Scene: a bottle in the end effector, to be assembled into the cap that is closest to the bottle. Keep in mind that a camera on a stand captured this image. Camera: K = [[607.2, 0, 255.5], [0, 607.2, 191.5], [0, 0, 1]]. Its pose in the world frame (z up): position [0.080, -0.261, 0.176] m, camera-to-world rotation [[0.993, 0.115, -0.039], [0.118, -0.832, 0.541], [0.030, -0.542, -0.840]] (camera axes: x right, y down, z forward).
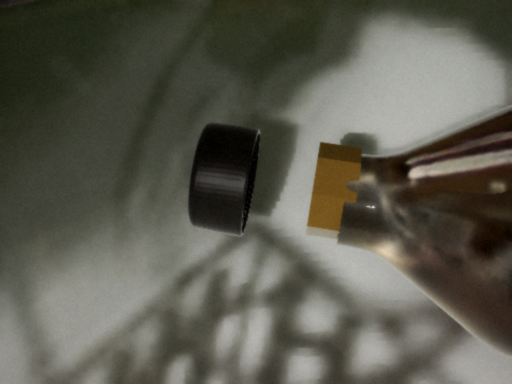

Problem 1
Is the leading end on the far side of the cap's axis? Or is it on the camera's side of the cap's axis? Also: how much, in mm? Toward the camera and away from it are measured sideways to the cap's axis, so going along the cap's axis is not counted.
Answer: Hard to tell from this view: probably between 13 mm to the camera's side and 1 mm to the far side. A closer look or another angle would help.
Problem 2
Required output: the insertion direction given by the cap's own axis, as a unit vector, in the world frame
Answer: [-1.00, 0.06, -0.01]
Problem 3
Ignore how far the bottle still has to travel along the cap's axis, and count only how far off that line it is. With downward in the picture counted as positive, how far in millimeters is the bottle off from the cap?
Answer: -1 mm
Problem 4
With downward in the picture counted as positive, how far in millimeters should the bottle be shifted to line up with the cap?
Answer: +1 mm
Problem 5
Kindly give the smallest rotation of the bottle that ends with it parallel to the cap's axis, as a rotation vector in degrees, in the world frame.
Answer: [0, 2, 0]
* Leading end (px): (312, 188)
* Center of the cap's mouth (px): (250, 183)
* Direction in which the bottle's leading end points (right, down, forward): [-0.98, -0.15, 0.11]
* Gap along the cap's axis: 18 mm
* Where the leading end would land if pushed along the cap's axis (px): (250, 178)
